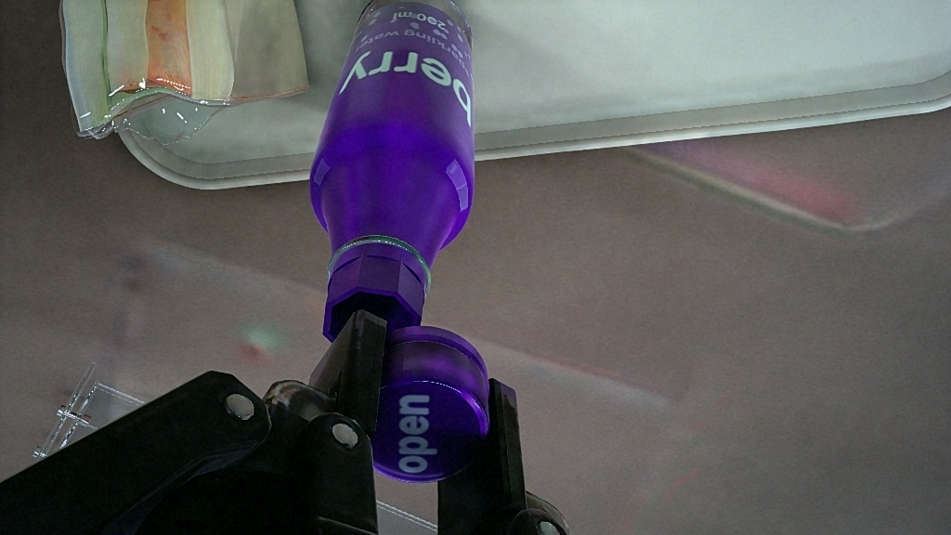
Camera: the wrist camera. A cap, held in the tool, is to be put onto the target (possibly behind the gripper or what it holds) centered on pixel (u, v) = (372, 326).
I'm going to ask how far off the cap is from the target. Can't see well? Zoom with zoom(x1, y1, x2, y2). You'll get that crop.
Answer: zoom(230, 175, 590, 535)
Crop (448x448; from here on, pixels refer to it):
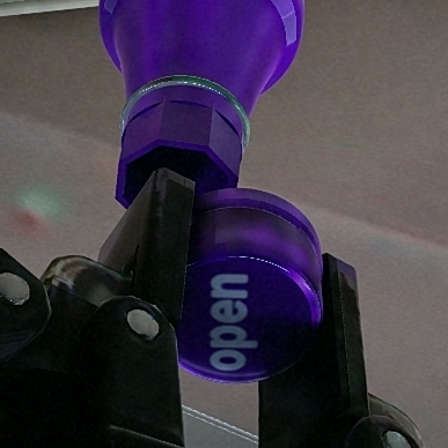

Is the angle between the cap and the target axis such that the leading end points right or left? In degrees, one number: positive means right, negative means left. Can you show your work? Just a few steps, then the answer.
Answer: Leading end at (238, 258)
10 mm back along its center line: (237, 293)
If it were straight, that would be at (235, 300)
The difference has a component of 0.6 px right
At about 5.99 px/mm, that's 0.6 / 5.99 = 0.1 mm
Its tail end leans asin(0.1 / 10) = 1° that way, so its leading end points left
Answer: -1

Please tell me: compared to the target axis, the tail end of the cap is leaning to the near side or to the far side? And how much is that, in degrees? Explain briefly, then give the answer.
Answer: If it were straight, the cap would be seen about 45° from end-on
It's seen about 36° from end-on
Its tail end leans 45 - 36 = 9° to the near side, so its leading end points to the far side
Answer: 9° to the near side

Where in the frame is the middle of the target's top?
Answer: (176, 188)

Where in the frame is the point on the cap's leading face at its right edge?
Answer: (320, 265)

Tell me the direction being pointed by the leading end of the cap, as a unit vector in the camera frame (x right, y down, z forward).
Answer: [-0.04, -0.46, 0.89]

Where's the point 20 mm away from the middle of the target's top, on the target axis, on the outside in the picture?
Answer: (165, 263)

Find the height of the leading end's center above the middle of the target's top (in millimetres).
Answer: 17.7

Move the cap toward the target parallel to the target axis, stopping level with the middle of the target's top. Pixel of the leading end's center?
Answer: (242, 192)

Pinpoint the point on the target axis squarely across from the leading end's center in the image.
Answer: (166, 254)
